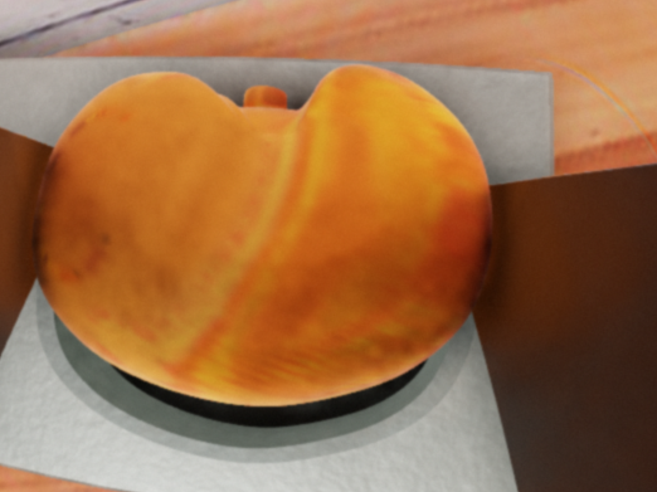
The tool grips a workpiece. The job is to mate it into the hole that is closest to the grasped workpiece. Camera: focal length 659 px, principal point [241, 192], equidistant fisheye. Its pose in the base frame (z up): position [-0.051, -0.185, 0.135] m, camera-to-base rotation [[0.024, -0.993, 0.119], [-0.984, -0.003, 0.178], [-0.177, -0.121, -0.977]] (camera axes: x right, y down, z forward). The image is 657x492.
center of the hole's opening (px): [245, 292]
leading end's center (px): [262, 242]
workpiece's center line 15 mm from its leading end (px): [267, 217]
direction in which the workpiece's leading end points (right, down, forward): [-0.02, 0.28, 0.96]
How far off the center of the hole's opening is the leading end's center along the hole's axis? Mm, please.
Hard to tell when looking along the axis: roughly 1 to 12 mm. A side view would settle it.
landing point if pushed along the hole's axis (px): [270, 244]
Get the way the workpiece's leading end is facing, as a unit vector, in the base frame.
[-0.17, 0.19, -0.97]
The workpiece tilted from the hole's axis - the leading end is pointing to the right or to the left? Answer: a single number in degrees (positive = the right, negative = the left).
-10.9
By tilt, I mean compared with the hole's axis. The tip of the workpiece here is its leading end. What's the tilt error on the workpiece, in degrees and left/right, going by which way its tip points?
10.9° left
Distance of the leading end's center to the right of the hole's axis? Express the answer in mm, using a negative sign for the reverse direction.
4.0
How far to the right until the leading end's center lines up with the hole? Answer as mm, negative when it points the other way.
-4.0
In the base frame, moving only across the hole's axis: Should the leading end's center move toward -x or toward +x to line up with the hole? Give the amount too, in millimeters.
7.8 mm -x
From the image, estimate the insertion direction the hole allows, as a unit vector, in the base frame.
[0.00, 0.00, -1.00]
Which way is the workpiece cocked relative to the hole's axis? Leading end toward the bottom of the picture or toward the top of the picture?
down
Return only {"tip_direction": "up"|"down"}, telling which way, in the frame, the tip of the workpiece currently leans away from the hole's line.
{"tip_direction": "down"}
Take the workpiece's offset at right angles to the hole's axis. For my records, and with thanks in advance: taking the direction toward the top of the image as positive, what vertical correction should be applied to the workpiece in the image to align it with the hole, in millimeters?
-7.7 mm
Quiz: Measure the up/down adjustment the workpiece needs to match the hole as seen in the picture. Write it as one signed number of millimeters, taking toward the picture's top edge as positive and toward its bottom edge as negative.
-7.7 mm
